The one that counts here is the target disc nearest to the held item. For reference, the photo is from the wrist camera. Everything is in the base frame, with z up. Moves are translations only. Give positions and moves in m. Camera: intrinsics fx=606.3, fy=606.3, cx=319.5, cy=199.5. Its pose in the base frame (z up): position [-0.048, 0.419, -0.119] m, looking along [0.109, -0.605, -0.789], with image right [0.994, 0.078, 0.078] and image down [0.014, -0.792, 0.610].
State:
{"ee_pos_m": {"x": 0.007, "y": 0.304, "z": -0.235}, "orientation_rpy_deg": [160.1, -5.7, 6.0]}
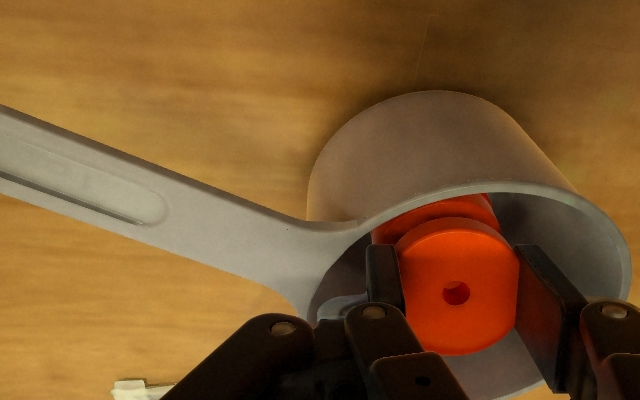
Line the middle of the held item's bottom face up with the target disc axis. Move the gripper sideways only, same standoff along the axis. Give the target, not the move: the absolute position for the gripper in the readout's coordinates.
{"x": 0.007, "y": 0.304, "z": -0.235}
